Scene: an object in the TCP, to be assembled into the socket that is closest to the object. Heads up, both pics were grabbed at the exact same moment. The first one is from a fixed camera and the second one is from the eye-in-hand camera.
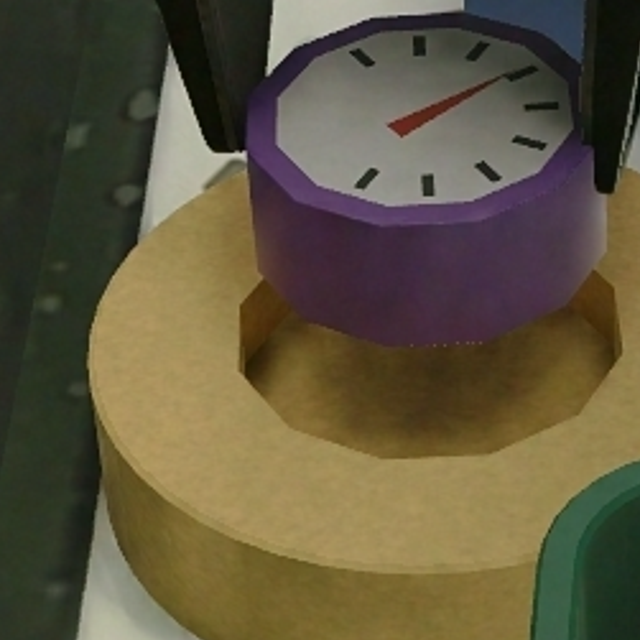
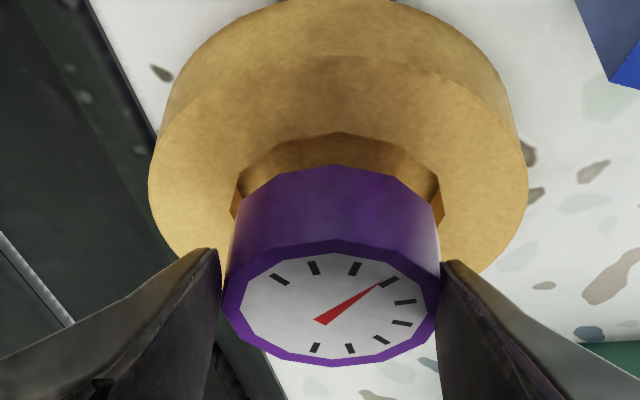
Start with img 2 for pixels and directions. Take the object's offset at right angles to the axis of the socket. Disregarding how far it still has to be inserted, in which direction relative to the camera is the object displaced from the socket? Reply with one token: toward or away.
toward
